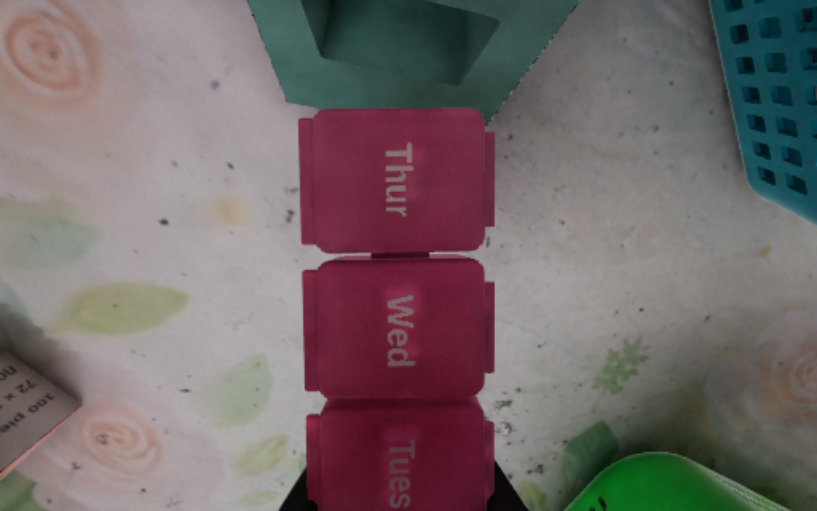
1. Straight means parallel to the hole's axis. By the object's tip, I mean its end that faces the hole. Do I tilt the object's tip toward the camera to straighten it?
No.
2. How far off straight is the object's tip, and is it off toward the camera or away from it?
9°, toward the camera
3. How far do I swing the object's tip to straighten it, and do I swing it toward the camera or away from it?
9°, away from the camera
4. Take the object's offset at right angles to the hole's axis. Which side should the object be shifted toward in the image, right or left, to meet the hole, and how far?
Left, 4 mm
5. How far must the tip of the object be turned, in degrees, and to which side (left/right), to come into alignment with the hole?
10 degrees, right
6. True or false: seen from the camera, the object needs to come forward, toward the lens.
True
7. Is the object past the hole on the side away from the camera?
Yes
